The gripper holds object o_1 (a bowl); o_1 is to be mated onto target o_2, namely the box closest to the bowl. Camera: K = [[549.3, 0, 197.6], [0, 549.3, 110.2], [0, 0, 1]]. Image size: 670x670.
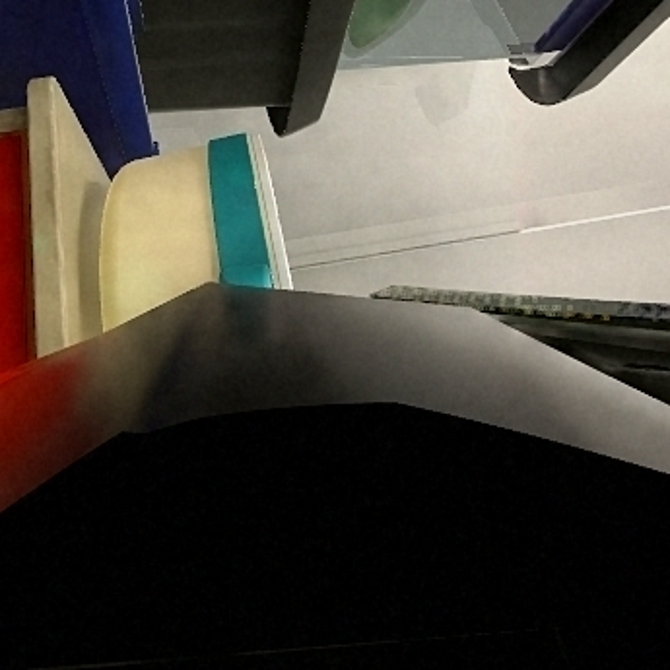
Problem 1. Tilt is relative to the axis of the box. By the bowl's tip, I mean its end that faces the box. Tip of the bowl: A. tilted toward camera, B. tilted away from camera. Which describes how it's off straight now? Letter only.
B
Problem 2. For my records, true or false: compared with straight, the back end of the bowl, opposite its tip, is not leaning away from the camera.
True
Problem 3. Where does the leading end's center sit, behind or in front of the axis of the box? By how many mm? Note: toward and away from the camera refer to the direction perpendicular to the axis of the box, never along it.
Hard to tell from this view: probably between 6.0 mm in front and 15.0 mm behind. I'd look again from closer, or from another side.
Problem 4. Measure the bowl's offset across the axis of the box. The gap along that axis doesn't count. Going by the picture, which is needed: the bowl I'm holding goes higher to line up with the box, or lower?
lower
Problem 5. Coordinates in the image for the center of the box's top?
(106, 319)
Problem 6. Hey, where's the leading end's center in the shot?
(139, 310)
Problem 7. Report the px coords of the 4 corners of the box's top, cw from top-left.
(50, 65), (115, 188), (146, 496), (83, 664)
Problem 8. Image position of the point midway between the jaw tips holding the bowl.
(259, 338)
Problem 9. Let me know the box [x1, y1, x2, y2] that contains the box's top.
[50, 65, 146, 664]
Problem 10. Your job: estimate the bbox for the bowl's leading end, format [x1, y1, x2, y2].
[96, 174, 169, 474]
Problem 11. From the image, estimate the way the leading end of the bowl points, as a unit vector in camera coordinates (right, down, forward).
[-0.98, 0.18, 0.07]
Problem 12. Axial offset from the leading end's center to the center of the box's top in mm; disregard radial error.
13.3 mm
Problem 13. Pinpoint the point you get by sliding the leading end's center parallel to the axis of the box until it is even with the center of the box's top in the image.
(106, 315)
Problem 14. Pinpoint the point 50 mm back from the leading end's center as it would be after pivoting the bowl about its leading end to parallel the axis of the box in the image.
(260, 290)
